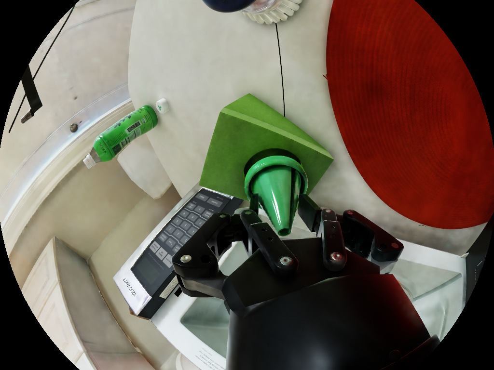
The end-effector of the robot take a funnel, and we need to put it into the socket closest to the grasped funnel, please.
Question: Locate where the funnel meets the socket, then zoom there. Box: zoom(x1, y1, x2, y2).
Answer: zoom(190, 110, 340, 260)
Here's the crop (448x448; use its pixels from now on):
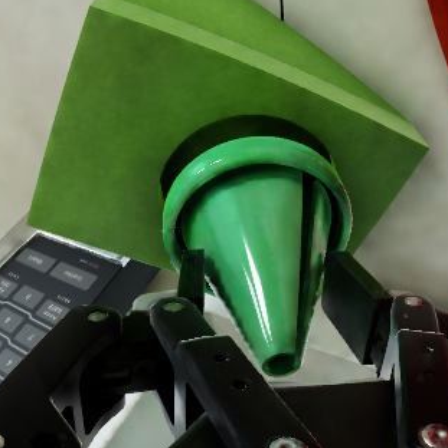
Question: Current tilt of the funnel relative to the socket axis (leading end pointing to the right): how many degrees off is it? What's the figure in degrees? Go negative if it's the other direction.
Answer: -1
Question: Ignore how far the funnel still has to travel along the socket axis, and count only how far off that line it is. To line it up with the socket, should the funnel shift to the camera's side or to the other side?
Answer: the camera's side
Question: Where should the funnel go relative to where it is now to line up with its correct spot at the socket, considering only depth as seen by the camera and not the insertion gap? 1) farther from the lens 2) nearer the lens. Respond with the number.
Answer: 2
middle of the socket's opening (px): (249, 196)
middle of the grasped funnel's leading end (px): (256, 218)
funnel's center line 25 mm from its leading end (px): (264, 262)
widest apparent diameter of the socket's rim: 180 px
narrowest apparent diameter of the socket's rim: 149 px
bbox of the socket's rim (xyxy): [159, 114, 338, 264]
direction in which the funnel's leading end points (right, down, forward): [0.02, -0.59, 0.80]
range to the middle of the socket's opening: 20.1 cm
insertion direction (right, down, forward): [0.04, -0.61, 0.79]
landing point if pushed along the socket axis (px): (253, 202)
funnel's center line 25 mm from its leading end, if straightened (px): (262, 263)
